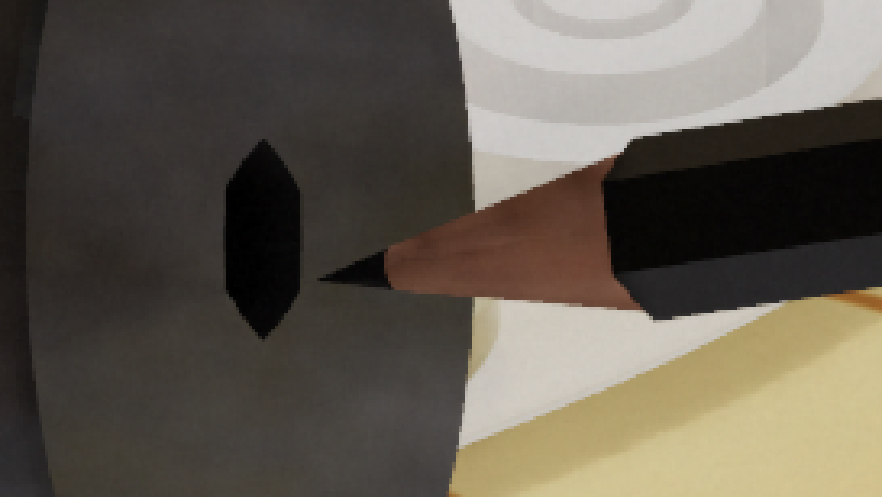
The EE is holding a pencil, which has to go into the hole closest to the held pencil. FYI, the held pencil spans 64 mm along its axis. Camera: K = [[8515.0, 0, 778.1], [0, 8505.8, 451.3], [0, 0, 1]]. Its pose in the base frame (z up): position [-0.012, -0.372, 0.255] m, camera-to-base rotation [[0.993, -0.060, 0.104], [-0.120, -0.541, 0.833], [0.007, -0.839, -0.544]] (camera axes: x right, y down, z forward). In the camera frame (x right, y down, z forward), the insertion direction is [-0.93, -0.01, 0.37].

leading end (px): (314, 280)
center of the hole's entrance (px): (263, 239)
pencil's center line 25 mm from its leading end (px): (832, 200)
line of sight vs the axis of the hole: 64.9 deg
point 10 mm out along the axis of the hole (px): (474, 238)
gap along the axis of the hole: 3 mm
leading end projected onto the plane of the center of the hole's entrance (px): (258, 280)
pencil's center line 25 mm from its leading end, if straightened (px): (853, 279)
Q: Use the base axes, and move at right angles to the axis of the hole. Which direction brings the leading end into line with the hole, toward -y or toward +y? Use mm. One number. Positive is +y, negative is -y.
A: 1
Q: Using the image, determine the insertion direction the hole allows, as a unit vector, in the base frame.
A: [-0.88, 0.42, -0.20]
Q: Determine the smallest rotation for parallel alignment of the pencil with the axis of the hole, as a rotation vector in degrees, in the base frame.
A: [4, 8, -1]
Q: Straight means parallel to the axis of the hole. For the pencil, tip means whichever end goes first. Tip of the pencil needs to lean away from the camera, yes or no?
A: No
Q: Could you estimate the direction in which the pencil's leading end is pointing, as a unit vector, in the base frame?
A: [-0.85, 0.39, -0.34]
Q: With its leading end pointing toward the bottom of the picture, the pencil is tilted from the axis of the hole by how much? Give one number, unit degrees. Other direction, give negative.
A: 7.7
